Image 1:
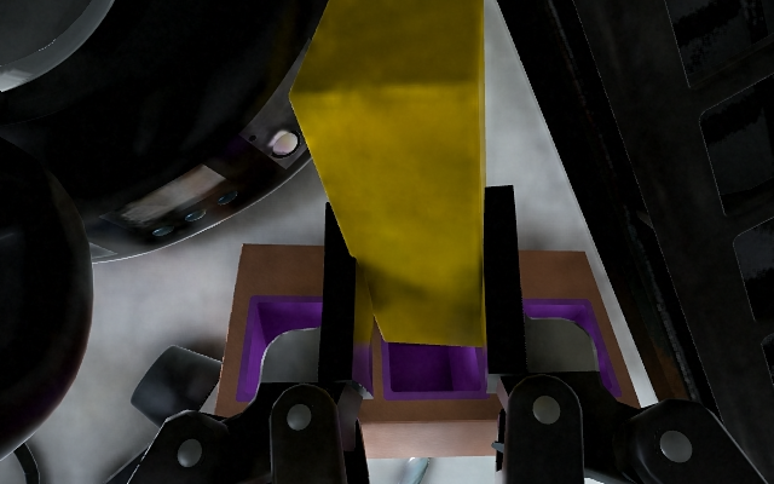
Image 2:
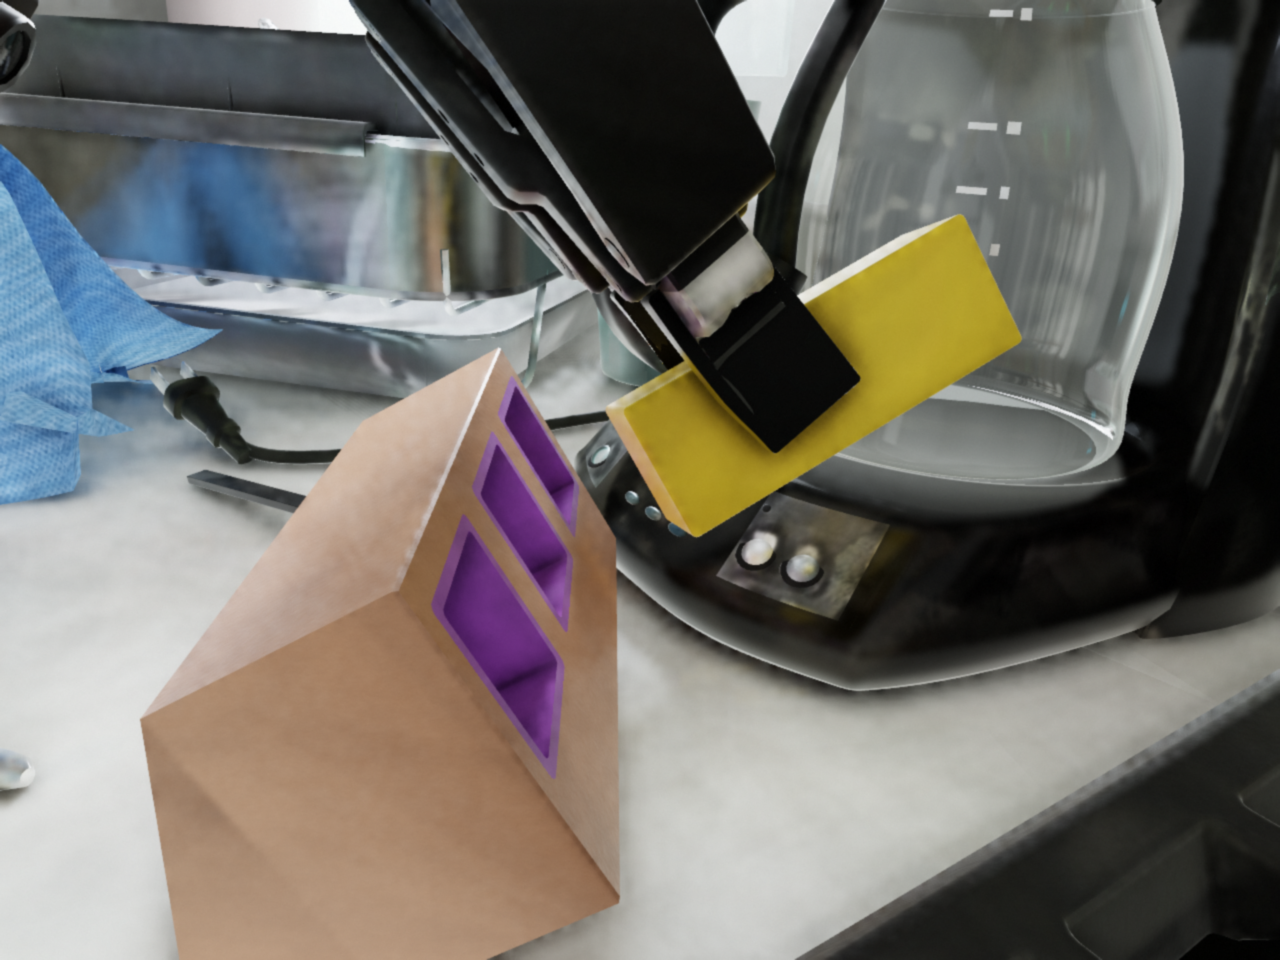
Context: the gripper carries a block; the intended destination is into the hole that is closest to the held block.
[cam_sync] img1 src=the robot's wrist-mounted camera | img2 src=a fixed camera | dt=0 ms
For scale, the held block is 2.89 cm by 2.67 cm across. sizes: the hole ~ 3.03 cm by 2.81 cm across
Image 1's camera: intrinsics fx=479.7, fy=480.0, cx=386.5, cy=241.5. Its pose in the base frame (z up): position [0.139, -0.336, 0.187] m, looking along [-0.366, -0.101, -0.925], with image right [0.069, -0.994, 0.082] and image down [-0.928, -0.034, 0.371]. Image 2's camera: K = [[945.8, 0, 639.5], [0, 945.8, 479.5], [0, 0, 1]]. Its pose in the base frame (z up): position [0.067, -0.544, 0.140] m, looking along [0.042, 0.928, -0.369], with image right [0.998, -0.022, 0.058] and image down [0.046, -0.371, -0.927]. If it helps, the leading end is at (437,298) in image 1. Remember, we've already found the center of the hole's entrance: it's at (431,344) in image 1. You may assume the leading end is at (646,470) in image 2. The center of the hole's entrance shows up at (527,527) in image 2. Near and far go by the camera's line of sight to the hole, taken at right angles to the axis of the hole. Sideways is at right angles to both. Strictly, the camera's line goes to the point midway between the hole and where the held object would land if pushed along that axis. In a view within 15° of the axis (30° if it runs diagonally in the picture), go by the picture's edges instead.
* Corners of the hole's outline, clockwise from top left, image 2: (496,442), (567,554), (561,619), (480,495)
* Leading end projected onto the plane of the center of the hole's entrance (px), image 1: (422,340)

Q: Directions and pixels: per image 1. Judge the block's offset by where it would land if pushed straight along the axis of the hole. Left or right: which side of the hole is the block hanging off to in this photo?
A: left

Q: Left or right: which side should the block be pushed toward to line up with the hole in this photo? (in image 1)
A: right
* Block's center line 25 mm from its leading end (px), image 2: (749,409)
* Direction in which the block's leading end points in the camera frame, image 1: [0.17, 0.61, 0.78]
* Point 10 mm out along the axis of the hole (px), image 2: (570,506)
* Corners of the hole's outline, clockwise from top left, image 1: (386,303), (467,303), (482,391), (390,392)

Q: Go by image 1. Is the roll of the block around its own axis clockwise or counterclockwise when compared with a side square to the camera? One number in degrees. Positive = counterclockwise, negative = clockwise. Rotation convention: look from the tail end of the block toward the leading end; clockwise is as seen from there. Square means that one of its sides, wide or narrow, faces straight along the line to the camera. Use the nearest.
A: -13

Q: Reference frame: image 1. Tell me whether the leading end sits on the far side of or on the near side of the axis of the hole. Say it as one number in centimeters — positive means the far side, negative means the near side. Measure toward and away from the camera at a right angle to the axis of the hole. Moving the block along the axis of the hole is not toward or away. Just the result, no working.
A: 0.02
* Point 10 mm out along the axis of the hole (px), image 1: (437,330)

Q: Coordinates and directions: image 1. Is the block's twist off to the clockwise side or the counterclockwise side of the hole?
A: clockwise
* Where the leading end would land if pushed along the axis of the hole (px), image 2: (533,527)
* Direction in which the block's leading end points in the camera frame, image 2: [-0.86, 0.51, -0.11]

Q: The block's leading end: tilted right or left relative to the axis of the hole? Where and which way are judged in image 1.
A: Right

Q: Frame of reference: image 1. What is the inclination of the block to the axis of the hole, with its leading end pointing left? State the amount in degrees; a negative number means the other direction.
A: -15

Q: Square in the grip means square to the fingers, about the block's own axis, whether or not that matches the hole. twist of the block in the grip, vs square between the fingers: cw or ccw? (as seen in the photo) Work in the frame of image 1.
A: cw

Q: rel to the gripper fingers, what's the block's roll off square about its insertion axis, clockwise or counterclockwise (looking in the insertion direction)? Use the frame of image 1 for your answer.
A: clockwise

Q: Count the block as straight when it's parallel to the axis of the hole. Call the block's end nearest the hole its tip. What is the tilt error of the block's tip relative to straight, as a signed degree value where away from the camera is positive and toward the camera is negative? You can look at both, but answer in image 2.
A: -15°

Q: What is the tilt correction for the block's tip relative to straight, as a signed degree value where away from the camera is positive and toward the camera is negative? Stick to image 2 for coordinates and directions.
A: +15°
